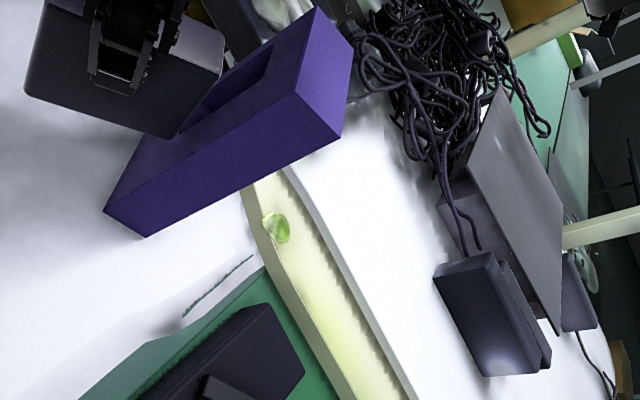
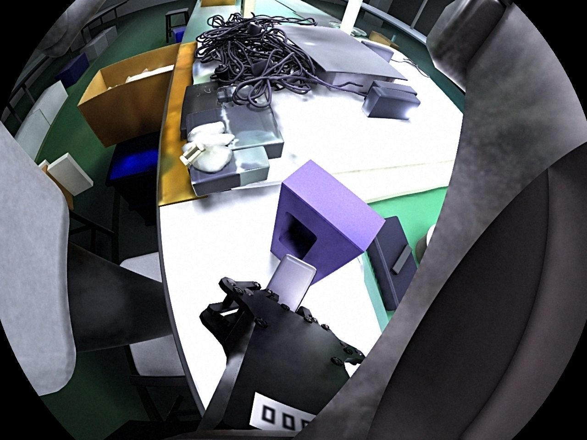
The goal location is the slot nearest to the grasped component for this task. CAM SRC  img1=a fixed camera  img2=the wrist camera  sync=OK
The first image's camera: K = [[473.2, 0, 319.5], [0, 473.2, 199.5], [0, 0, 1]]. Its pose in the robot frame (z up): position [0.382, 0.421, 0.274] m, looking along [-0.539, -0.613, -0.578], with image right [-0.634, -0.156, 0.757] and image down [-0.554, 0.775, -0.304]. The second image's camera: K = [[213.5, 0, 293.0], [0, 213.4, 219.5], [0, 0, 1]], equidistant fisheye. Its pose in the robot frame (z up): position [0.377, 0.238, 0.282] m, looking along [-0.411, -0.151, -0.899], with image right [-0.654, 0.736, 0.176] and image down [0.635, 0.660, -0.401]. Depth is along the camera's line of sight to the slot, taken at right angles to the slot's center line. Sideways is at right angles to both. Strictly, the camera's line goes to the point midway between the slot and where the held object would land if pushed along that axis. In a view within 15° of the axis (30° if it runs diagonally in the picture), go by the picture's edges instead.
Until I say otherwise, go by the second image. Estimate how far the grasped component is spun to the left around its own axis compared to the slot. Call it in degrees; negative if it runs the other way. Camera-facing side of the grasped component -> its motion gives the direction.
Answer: -3
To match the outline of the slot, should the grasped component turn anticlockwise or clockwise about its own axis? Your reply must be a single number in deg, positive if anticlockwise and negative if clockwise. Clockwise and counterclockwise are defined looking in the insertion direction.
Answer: 3
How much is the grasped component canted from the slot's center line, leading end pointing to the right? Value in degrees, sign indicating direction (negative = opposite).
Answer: -16
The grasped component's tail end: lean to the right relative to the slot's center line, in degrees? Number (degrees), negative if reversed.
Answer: 16
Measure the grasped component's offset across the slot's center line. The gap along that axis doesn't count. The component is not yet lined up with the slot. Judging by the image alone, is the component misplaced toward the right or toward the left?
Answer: Toward the right
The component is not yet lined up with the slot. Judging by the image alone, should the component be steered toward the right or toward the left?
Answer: Toward the left
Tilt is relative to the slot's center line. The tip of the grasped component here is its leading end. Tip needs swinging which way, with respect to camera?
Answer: Away from the camera.
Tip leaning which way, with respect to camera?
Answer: Toward the camera.
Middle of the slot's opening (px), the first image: (224, 91)
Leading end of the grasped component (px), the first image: (197, 92)
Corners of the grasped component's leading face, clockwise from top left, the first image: (227, 34), (223, 76), (172, 142), (177, 105)
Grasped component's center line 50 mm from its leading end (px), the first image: (95, 52)
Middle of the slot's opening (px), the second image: (294, 239)
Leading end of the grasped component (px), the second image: (298, 261)
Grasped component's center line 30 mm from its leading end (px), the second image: (283, 291)
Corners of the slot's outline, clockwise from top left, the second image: (286, 209), (318, 237), (301, 261), (278, 240)
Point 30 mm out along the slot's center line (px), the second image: (272, 262)
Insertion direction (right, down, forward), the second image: [0.65, -0.64, 0.41]
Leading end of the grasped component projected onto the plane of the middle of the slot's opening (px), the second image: (308, 251)
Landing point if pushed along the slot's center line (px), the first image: (217, 109)
